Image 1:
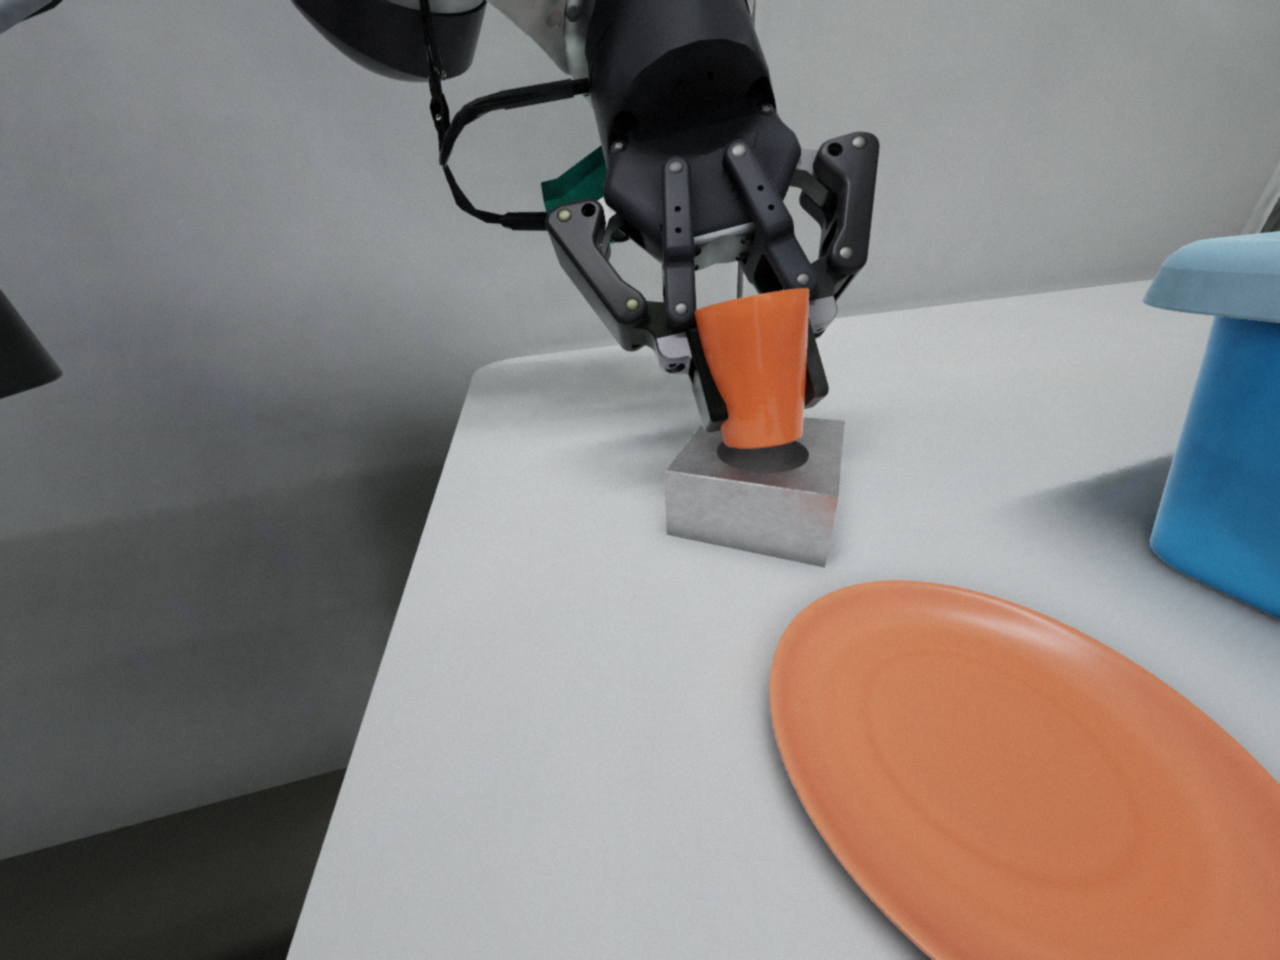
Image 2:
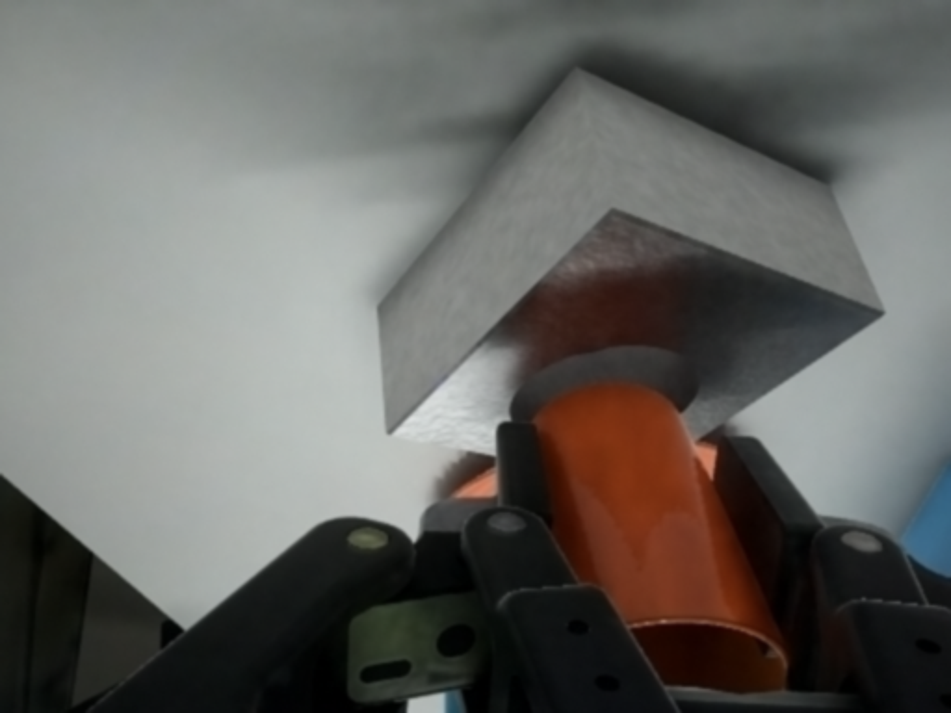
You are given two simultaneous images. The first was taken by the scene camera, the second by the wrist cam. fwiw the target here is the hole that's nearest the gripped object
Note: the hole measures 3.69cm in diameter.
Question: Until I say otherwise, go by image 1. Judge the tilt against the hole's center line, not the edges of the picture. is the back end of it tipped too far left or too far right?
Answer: left

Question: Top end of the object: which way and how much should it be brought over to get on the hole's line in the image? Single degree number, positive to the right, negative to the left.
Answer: 9°

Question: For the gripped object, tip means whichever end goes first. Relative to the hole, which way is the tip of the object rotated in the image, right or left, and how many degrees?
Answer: Right, 9 degrees

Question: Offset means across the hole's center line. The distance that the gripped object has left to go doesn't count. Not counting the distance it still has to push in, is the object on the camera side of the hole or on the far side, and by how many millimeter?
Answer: On the camera side, 3 mm.

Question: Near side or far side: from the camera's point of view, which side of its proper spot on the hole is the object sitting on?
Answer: Near side

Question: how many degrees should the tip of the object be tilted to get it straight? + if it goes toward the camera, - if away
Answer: -12°

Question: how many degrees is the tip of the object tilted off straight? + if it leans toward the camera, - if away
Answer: +12°

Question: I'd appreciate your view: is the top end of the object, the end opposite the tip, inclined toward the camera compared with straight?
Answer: No
